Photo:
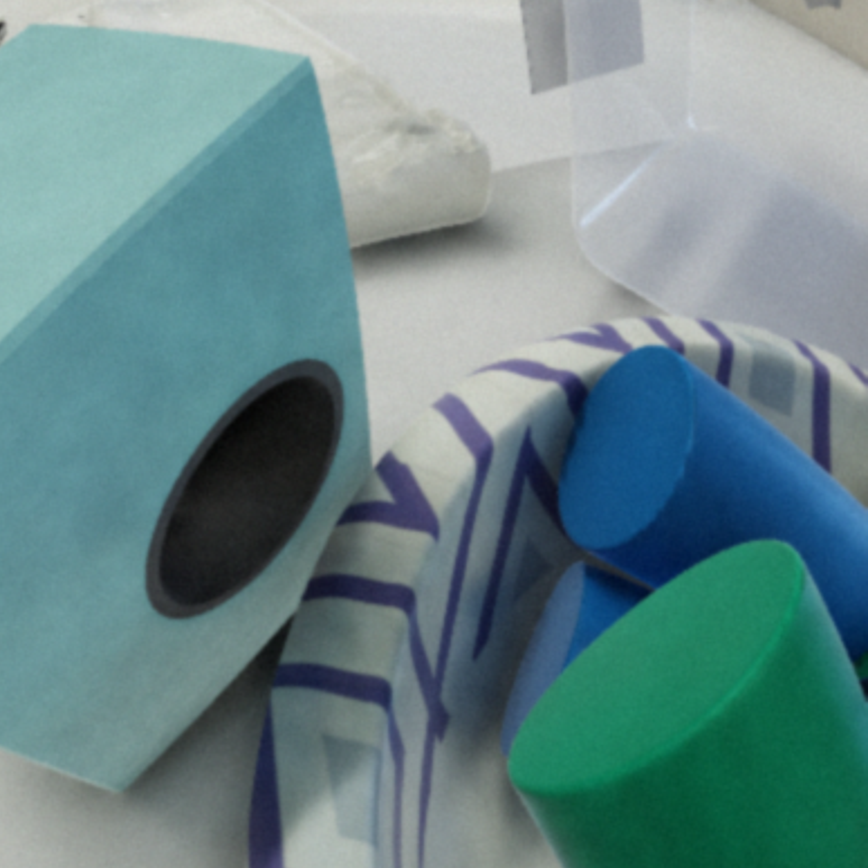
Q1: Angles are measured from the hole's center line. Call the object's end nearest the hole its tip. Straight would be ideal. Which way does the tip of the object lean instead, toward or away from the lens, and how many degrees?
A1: Toward the lens, 16°
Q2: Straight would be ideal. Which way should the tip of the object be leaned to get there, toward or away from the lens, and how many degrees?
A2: Away from the lens, 16°
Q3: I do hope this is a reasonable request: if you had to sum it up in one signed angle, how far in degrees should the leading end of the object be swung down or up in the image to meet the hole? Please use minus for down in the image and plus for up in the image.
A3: -18°
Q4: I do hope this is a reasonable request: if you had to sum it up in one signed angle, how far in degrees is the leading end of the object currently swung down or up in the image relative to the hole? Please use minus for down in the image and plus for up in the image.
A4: +18°
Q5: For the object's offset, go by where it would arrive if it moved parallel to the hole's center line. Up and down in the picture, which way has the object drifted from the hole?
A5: Up
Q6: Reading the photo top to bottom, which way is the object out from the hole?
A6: Toward the top
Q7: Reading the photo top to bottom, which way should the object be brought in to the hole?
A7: Toward the bottom
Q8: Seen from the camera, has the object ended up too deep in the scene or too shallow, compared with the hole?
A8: Too shallow
